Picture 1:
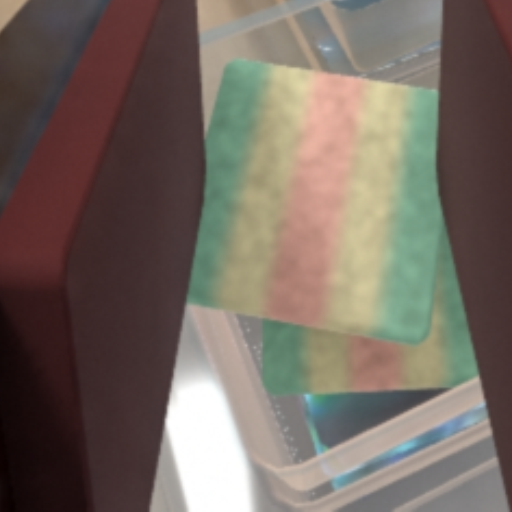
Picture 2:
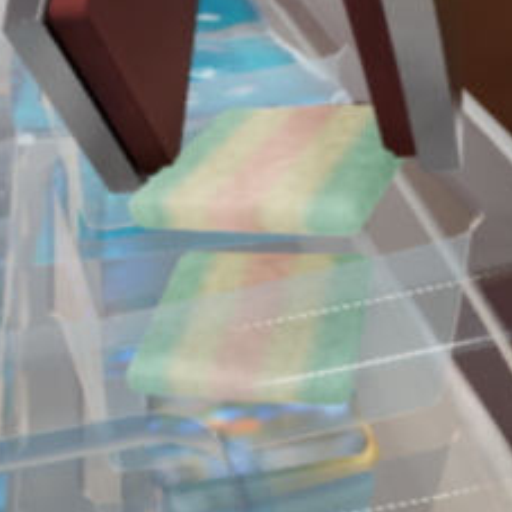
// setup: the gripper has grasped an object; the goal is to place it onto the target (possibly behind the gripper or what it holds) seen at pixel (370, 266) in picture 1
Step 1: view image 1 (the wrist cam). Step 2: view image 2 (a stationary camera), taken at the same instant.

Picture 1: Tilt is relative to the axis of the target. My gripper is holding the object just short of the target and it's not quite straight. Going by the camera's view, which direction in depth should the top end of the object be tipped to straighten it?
Away from the camera

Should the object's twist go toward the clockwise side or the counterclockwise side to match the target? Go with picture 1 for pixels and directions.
counterclockwise

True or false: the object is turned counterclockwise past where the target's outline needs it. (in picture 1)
False

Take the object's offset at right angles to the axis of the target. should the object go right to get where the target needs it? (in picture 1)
yes

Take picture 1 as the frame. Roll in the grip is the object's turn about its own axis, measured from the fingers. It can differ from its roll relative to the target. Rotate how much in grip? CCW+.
+11°

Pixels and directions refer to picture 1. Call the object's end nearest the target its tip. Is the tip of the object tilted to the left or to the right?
The tip is tilted to the left.

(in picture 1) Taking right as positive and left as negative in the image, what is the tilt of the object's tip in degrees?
-4°

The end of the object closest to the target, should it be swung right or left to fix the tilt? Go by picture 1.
It should be swung right.
